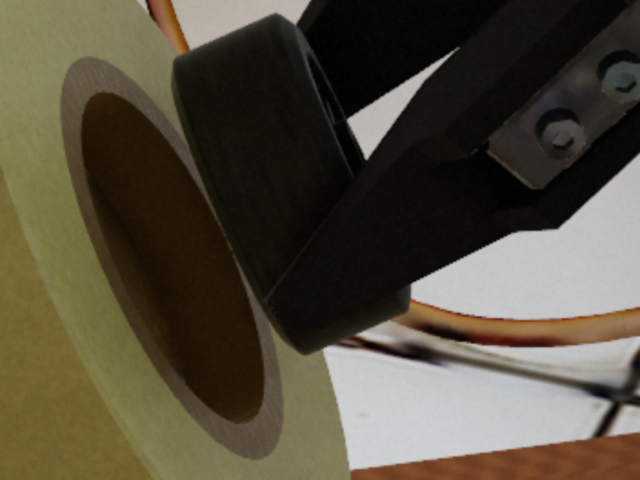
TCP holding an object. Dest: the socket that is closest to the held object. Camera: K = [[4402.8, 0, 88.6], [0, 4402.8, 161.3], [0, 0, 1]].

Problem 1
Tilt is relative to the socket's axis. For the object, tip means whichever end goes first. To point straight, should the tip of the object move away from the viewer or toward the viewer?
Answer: away
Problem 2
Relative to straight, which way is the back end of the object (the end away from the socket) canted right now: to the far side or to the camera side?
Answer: Far side
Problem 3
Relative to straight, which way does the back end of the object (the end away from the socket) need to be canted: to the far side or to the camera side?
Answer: Camera side
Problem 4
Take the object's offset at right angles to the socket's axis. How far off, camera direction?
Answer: 3.1 mm too far from the camera.
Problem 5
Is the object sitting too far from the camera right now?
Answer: Yes
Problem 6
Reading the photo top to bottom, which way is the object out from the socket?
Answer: Toward the top
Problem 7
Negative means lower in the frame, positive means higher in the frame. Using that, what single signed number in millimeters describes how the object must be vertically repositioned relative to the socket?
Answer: -2.2 mm
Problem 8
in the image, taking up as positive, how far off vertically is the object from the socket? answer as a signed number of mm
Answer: +2.2 mm
